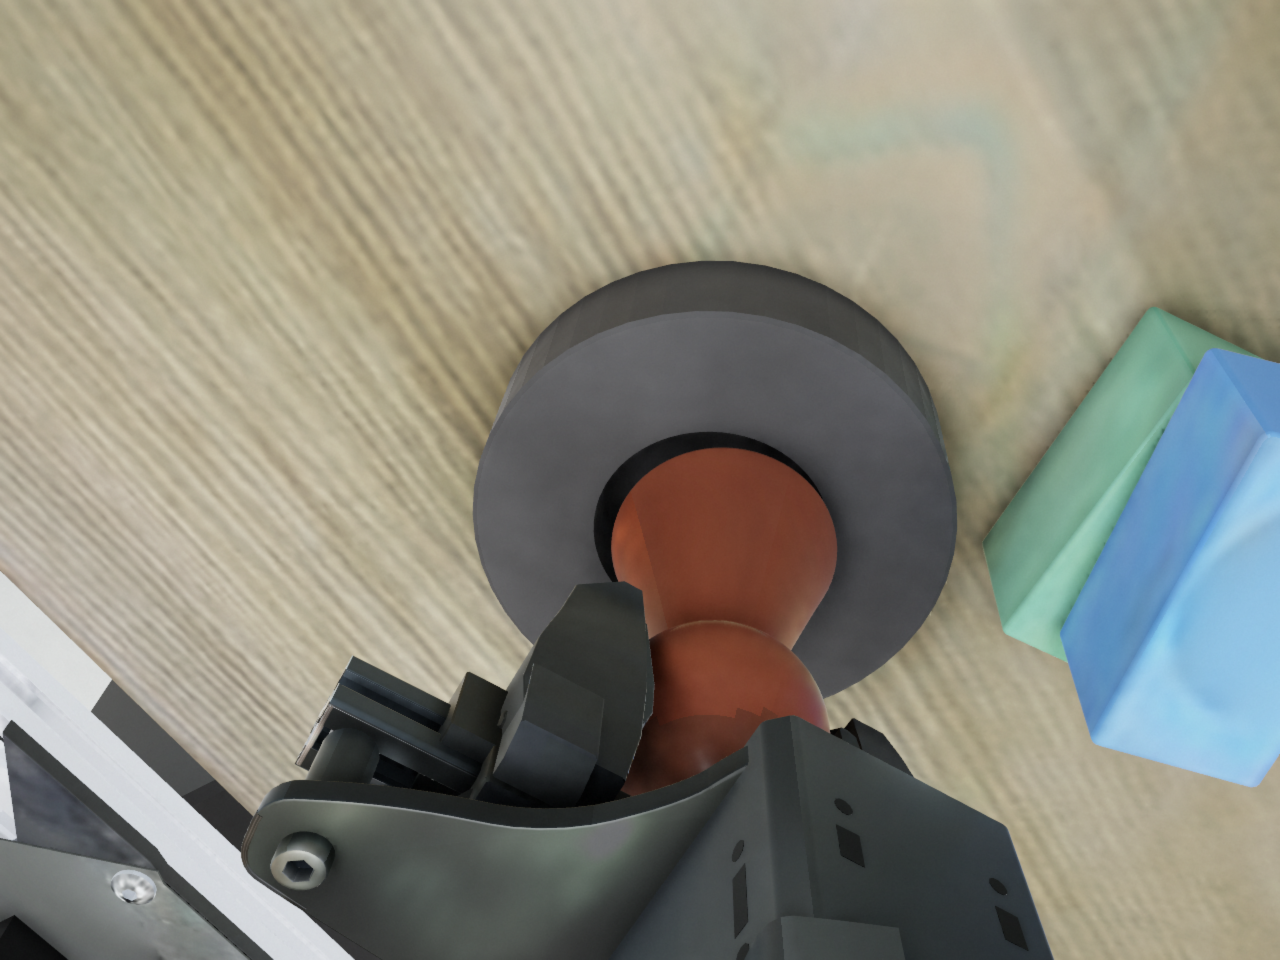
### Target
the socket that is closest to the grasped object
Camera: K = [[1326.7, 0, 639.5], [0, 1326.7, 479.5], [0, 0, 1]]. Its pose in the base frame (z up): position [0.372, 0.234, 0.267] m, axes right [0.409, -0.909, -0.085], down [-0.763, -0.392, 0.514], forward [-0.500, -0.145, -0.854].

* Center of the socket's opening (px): [711, 535]
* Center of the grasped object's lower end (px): [723, 547]
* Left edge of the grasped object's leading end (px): [612, 539]
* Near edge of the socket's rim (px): [717, 432]
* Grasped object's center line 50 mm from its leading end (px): [714, 709]
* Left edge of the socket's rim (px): [593, 527]
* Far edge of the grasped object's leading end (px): [717, 642]
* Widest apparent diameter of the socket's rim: 237 px
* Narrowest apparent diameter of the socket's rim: 197 px
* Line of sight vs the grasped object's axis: 27.7°
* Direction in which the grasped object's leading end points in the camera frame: [0.08, -0.42, 0.90]
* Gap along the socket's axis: 4.2 mm
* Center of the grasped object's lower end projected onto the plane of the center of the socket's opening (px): [724, 534]
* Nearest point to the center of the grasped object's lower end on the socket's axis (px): [710, 548]

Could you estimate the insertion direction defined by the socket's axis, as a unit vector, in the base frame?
[0.00, 0.00, -1.00]

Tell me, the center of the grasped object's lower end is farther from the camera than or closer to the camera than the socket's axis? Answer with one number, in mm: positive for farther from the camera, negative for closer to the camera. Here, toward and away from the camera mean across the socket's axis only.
-0.4

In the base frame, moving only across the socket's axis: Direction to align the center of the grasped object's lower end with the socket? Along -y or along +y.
+y

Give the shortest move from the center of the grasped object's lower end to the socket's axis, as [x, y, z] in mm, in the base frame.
[-1.3, 2.0, 0.0]

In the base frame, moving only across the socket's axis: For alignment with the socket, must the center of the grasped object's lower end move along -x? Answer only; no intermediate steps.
Yes

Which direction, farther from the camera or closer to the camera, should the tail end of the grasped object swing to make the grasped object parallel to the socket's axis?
Farther
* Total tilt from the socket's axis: 6.1°
